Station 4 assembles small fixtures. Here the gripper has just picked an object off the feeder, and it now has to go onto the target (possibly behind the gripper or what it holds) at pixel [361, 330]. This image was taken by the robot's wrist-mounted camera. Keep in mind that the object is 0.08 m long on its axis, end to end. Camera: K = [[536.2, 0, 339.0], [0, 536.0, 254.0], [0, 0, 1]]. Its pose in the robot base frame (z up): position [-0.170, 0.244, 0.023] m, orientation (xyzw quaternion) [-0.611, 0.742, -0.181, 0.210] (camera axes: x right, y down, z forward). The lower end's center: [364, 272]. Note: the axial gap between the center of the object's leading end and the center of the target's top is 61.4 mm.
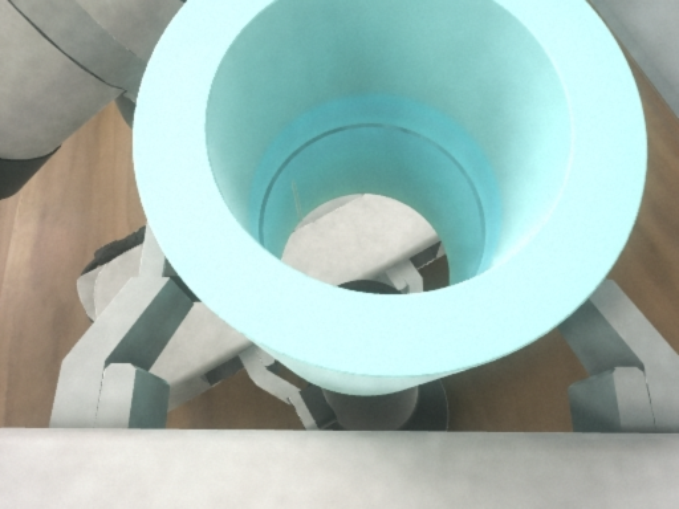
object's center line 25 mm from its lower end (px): [368, 245]
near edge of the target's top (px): [368, 389]
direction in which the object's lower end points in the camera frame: [0.01, 0.28, 0.96]
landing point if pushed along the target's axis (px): [373, 356]
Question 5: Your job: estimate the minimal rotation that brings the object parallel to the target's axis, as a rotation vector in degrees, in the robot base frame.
[-2, 16, 0]
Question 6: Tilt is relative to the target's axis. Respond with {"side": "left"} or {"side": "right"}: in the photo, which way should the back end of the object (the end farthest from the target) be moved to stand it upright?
{"side": "left"}
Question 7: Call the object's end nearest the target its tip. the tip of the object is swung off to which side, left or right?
left
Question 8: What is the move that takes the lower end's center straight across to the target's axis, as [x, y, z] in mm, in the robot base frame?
[10.7, 2.0, 0.0]
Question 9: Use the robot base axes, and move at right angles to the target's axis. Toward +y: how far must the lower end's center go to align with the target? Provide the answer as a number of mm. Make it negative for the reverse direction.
2.0
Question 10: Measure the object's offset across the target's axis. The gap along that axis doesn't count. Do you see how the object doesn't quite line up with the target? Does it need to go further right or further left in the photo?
It needs to go further left.
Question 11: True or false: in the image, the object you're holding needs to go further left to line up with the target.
True
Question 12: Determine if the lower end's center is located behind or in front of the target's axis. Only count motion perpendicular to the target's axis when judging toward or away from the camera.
in front
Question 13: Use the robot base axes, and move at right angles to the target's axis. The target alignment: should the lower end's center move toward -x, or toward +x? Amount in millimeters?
+x, 10.7 mm
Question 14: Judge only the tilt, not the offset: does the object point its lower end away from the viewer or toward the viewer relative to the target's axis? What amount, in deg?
away, 16 degrees
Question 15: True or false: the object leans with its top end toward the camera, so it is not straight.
True
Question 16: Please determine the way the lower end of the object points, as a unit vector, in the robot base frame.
[0.28, 0.03, -0.96]
